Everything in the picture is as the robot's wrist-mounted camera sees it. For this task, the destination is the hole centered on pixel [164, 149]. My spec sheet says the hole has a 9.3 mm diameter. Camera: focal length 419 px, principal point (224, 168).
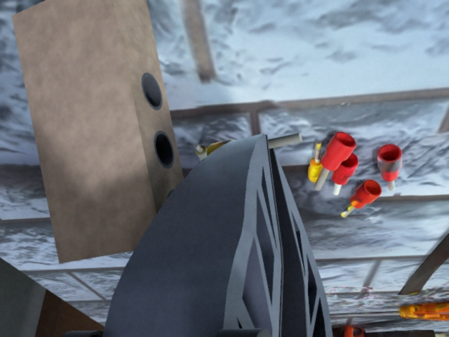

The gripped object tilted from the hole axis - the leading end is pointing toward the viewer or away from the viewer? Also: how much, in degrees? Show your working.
If it were straight, the gripped object would be seen about 69° from end-on
It's seen about 62° from end-on
Its back end leans 69 - 62 = 7° toward the viewer, so its leading end points away from the viewer
Final answer: away, 7°
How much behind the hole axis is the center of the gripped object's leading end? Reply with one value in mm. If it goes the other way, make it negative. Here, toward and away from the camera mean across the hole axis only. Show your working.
Leading end at (213, 157), hole at (164, 149)
Gap along the axis ≈ 10.6 mm
Pushed straight in, it lands at (182, 164)
Its miss has a component of 13.5 px away from the viewer
Scale that way ≈ 1.5 px/mm
Offset = 13.5 / 1.5 = 9.0 mm
Final answer: +9.0
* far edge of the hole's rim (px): (171, 148)
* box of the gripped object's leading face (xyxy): [206, 144, 219, 170]
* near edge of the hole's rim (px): (156, 151)
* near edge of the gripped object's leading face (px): (207, 159)
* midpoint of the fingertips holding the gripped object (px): (233, 148)
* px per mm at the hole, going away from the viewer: 1.6
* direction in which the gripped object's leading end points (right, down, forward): [-0.87, 0.20, 0.45]
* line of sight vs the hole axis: 63°
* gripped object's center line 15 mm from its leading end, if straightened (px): (260, 145)
